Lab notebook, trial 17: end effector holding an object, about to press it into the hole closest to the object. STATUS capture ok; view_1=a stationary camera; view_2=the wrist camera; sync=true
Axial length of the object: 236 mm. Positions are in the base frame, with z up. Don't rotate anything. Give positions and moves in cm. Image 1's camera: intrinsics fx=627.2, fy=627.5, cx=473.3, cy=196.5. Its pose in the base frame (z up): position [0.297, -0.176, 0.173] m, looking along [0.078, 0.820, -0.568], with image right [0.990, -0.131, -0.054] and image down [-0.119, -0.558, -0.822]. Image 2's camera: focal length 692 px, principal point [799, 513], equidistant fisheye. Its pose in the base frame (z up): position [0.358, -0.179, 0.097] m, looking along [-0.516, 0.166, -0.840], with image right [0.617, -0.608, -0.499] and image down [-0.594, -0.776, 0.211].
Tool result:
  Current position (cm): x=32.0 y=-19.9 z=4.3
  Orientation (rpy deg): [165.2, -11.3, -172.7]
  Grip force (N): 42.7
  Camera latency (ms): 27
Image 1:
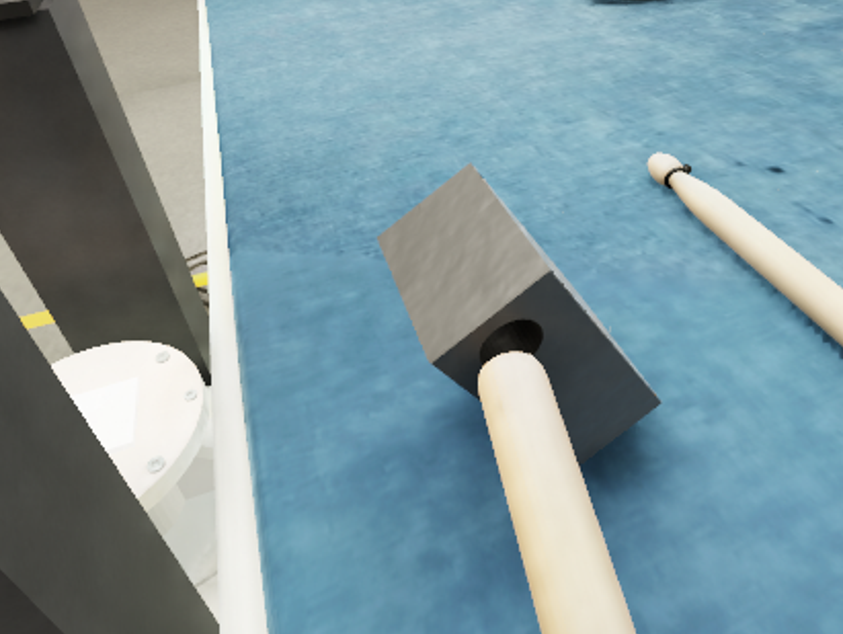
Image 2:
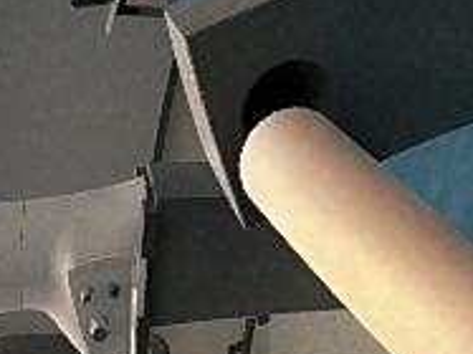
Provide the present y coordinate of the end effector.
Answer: -19.9 cm

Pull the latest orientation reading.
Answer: [165.2, -11.3, -172.7]
